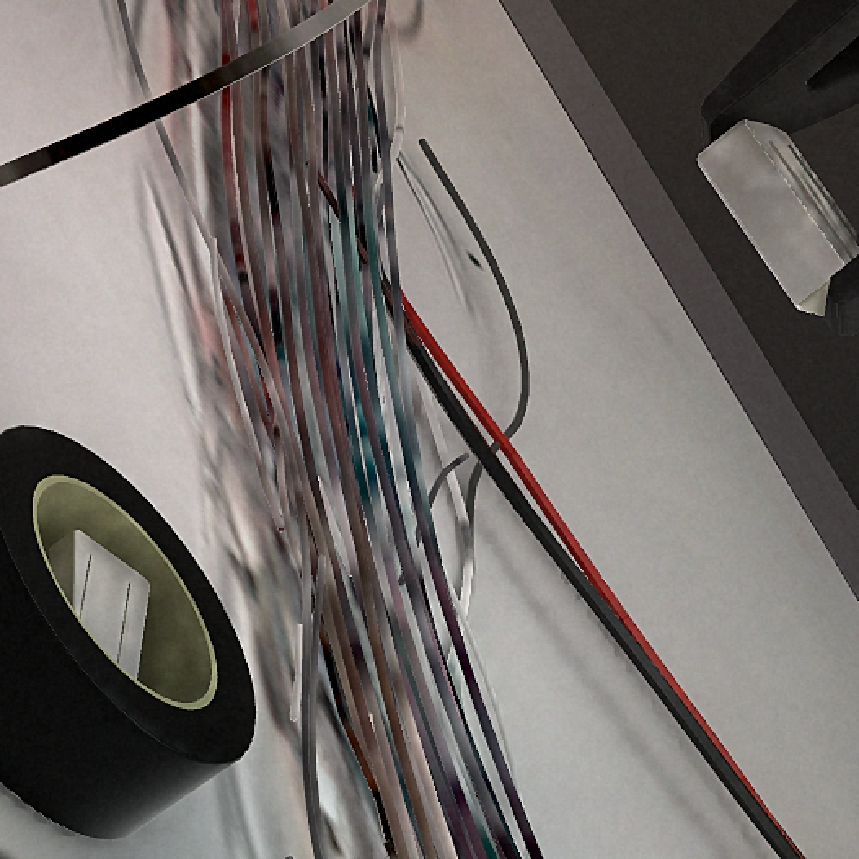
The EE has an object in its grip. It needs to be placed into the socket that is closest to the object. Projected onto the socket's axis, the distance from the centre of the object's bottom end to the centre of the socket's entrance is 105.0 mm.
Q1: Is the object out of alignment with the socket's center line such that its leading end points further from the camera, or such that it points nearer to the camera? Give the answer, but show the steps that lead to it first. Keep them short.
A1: Leading end at (764, 236)
10 mm back along its center line: (824, 189)
If it were straight, that would be at (826, 192)
The difference has a component of 0.4 px further from the camera
At about 1.49 px/mm, that's 0.4 / 1.49 = 0.3 mm
Its rear end leans asin(0.3 / 10) = 2° that way, so its leading end points nearer to the camera
Answer: nearer

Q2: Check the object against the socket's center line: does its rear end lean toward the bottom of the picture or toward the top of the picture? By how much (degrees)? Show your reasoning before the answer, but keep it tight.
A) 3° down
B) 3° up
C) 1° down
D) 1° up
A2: Leading end at (764, 236)
10 mm back along its center line: (824, 189)
If it were straight, that would be at (826, 192)
The difference has a component of 3.5 px toward the top of the picture
At about 7.67 px/mm, that's 3.5 / 7.67 = 0.5 mm
Its rear end leans asin(0.5 / 10) = 3° that way, so its leading end points toward the bottom of the picture
Answer: B

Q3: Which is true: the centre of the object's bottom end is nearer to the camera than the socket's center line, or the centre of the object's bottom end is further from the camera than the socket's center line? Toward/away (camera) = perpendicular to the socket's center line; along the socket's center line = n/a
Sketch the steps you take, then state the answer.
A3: Leading end at (764, 236), socket at (126, 590)
Gap along the axis ≈ 105.0 mm
Pushed straight in, it lands at (166, 664)
Its miss has a component of 10.7 px nearer to the camera
Scale that way ≈ 2.78 px/mm
Offset = 10.7 / 2.78 = 3.8 mm
Answer: nearer
